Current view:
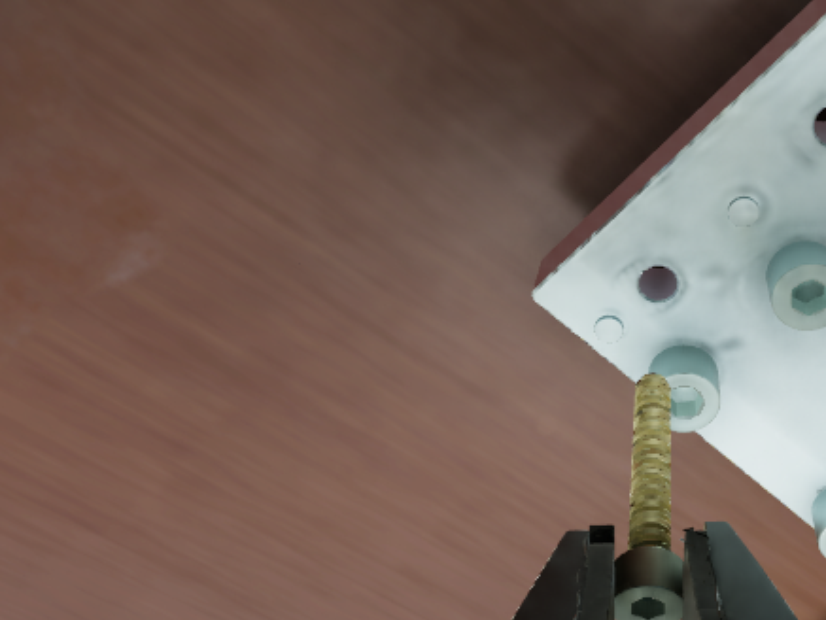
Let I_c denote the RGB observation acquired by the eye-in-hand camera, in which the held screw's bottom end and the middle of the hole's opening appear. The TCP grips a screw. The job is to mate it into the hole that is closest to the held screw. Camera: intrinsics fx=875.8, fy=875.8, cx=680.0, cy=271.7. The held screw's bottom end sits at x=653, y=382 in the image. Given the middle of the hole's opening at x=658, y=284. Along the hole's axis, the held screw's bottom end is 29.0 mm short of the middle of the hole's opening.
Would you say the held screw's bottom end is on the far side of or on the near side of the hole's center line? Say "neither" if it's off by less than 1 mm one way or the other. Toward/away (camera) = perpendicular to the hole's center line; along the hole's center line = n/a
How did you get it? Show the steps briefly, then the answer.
Leading end at x=653, y=382, hole at x=658, y=284
Gap along the axis ≈ 29.0 mm
Pushed straight in, it lands at x=655, y=282
Its miss has a component of 1.1 px to the near side
Scale that way ≈ 5.24 px/mm
Offset = 1.1 / 5.24 = 0.2 mm
Final answer: neither
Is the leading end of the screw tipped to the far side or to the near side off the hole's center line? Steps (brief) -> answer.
If it were straight, the screw would be seen about 35° from end-on
It's seen about 43° from end-on
Its back end leans 43 - 35 = 8° to the far side, so its leading end points to the near side
Final answer: Near side
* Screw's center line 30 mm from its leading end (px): x=649, y=568
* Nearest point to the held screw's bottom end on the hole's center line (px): x=656, y=383
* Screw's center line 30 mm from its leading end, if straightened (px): x=649, y=542
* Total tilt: 8°
